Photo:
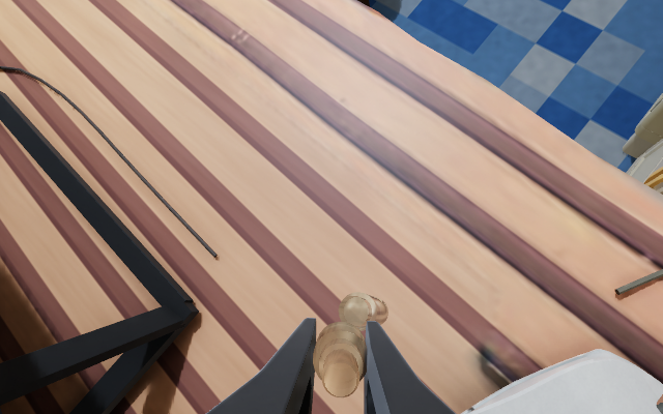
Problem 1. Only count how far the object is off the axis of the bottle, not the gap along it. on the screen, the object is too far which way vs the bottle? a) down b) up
a
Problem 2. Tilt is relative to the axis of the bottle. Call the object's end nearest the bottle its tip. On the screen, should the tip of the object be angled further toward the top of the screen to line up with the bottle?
No
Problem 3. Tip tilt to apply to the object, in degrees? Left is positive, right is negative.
-10.5°
